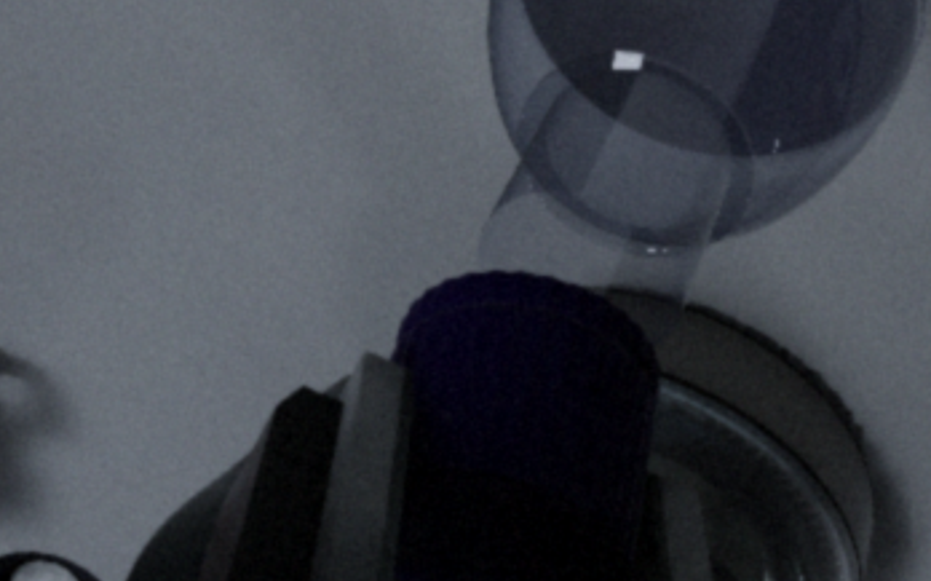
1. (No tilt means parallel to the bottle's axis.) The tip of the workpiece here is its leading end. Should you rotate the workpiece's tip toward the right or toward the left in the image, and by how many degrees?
Toward the right, 10°
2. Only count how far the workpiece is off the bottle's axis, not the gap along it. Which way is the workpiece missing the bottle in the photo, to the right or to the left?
It's missing it to the left.
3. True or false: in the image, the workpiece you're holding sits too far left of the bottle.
True
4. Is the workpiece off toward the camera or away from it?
away
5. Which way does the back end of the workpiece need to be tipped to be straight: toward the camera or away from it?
The back end needs to be tipped toward the camera.
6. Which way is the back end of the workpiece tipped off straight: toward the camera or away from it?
The back end is tipped away from the camera.
